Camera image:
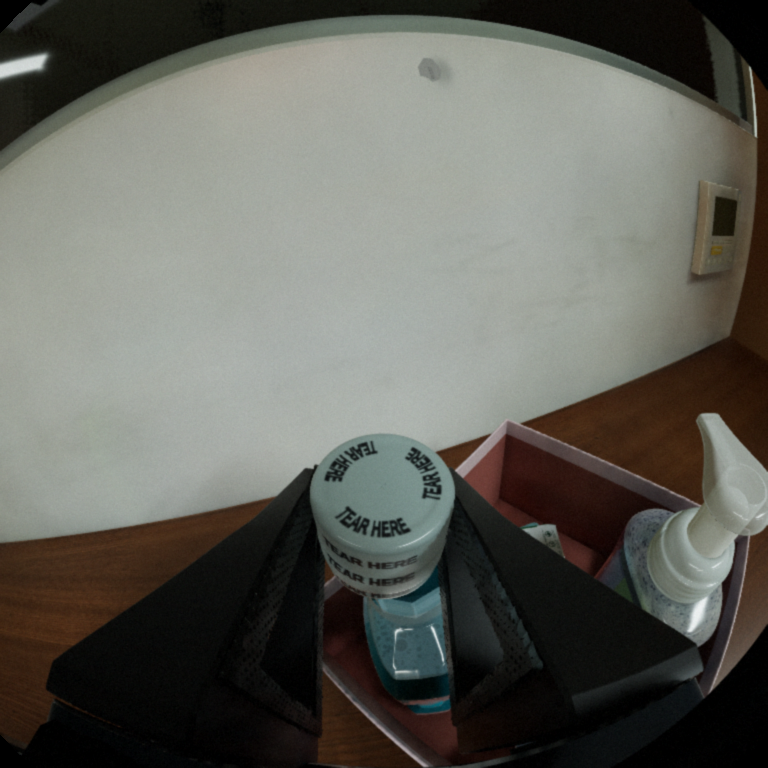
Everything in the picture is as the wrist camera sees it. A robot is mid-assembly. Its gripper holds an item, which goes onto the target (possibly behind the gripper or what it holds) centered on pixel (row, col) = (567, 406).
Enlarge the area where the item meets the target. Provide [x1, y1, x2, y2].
[280, 430, 540, 690]
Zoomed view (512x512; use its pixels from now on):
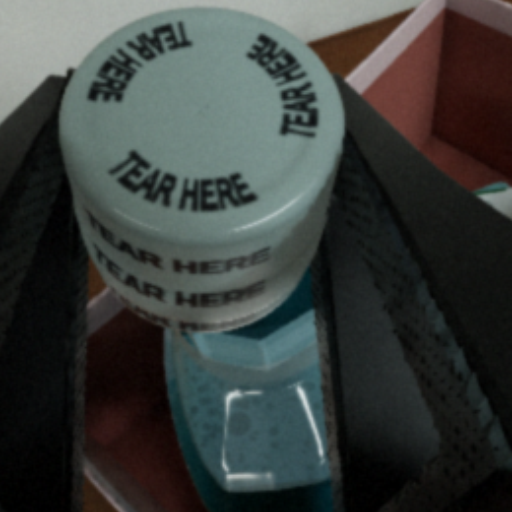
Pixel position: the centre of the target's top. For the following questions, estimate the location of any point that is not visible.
(248, 271)
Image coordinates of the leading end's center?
(202, 231)
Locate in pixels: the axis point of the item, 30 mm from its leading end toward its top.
(201, 120)
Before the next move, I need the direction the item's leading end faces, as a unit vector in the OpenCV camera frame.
[0.00, 0.77, 0.64]
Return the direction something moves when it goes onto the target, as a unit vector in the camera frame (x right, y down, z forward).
[0.14, 0.82, 0.56]
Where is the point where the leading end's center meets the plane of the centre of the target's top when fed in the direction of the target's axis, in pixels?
(212, 263)
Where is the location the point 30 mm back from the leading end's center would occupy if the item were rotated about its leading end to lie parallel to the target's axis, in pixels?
(162, 100)
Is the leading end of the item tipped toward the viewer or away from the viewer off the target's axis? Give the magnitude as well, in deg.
Away, 7°
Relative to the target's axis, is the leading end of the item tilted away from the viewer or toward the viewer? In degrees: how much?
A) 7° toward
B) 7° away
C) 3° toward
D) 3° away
B
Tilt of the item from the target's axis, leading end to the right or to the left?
Left
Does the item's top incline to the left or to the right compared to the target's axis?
Right
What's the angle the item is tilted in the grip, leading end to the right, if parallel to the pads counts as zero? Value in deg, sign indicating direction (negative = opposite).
0
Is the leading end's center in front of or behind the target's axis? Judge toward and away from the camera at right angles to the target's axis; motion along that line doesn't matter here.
Behind
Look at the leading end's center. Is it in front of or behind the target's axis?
Behind
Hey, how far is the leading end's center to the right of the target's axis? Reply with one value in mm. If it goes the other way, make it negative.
-5
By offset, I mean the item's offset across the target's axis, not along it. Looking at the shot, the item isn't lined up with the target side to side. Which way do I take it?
Right
